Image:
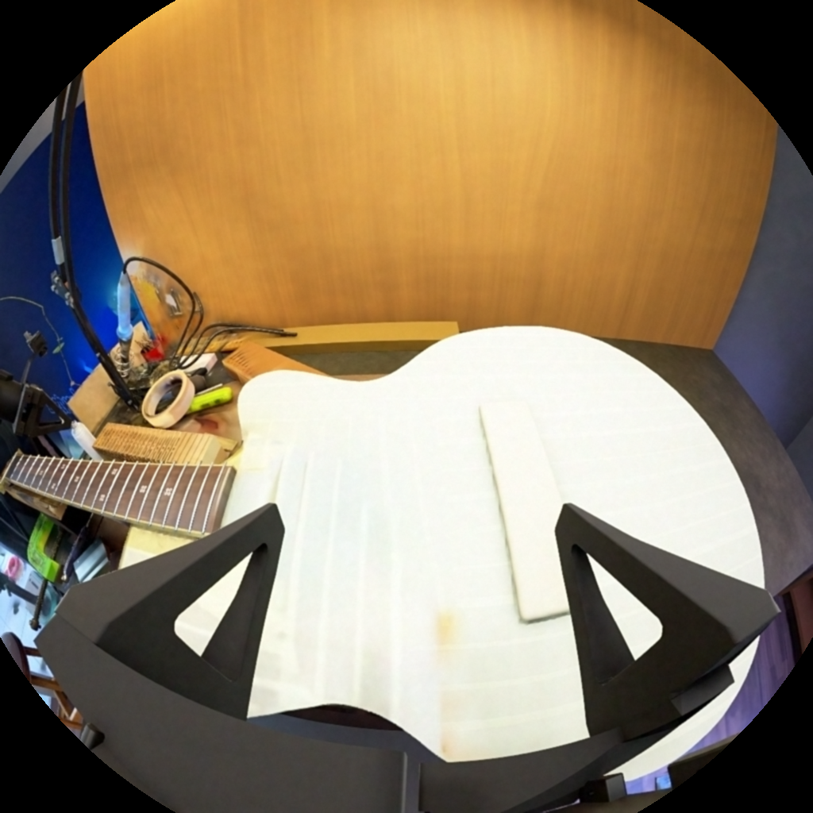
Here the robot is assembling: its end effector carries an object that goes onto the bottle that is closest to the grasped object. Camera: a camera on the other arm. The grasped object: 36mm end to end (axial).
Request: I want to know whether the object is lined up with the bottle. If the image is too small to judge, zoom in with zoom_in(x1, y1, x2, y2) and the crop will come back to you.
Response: zoom_in(20, 360, 120, 460)
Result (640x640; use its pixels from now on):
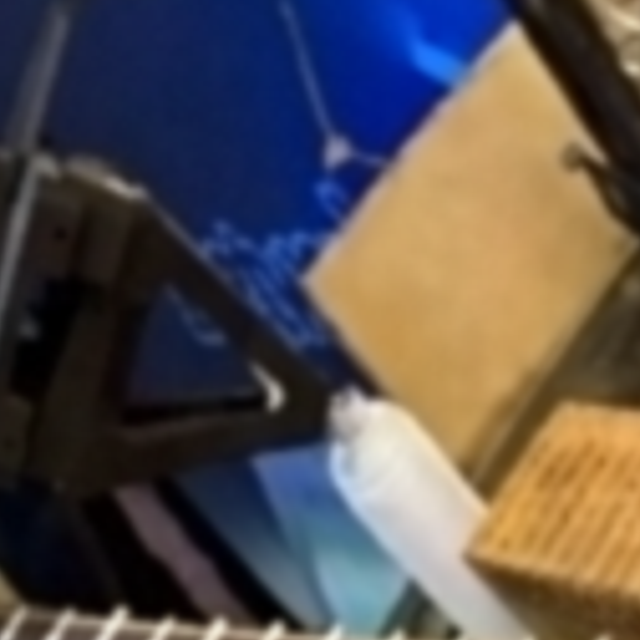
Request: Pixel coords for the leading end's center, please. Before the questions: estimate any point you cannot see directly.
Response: (316, 422)
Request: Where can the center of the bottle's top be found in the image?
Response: (339, 406)
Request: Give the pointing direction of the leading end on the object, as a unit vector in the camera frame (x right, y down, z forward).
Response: [0.09, 0.68, 0.73]
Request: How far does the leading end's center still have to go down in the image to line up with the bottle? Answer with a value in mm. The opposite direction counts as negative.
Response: -8
